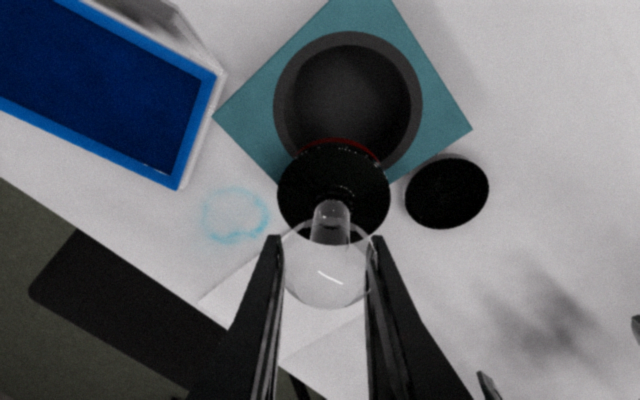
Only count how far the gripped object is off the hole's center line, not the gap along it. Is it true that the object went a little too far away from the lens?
Yes

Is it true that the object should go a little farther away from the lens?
No

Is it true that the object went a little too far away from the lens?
Yes

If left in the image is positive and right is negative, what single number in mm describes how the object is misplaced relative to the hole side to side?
+4.6 mm

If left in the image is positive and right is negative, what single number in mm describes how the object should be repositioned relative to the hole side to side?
-4.6 mm

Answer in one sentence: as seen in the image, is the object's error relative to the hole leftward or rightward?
Its error is leftward.
